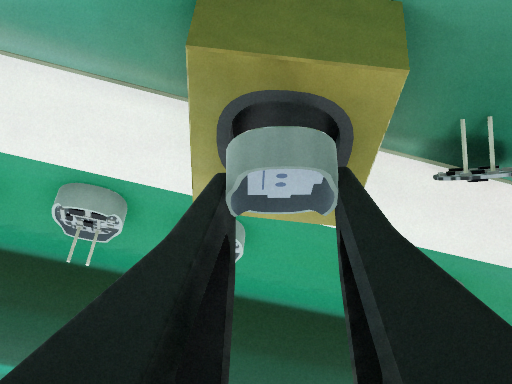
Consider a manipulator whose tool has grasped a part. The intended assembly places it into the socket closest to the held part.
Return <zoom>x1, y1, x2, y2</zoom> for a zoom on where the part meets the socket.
<zoom>200, 0, 490, 290</zoom>
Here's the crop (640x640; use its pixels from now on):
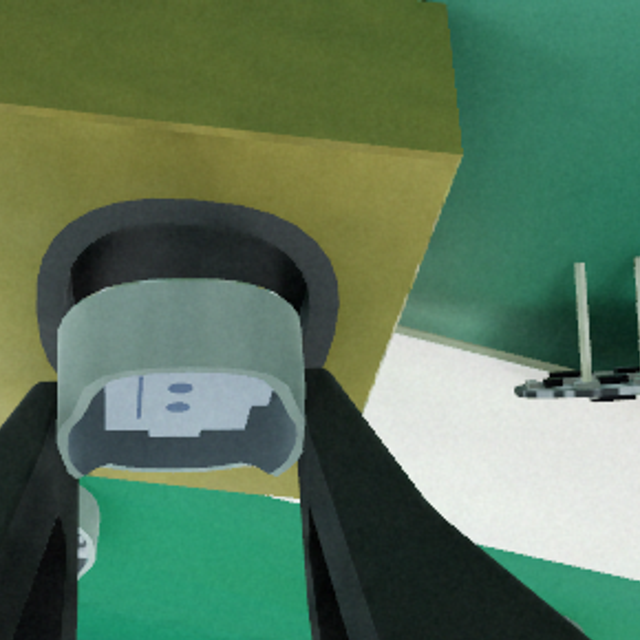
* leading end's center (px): (177, 341)
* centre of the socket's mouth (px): (184, 323)
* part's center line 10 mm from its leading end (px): (180, 430)
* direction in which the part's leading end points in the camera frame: [-0.01, -0.93, 0.37]
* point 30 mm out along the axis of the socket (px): (167, 540)
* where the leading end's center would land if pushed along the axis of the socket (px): (184, 256)

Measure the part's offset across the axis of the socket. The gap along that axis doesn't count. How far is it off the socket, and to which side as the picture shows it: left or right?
0.6 mm to the left

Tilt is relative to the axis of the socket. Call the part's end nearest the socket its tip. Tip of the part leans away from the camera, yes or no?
No

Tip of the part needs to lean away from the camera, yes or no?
Yes

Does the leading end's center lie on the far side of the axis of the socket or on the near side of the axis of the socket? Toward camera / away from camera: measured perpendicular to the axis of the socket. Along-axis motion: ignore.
near side

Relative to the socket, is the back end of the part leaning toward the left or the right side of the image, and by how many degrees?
Toward the right side, 5.9 degrees

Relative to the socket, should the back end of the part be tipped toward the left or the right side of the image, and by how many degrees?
Toward the left side, 5.9 degrees
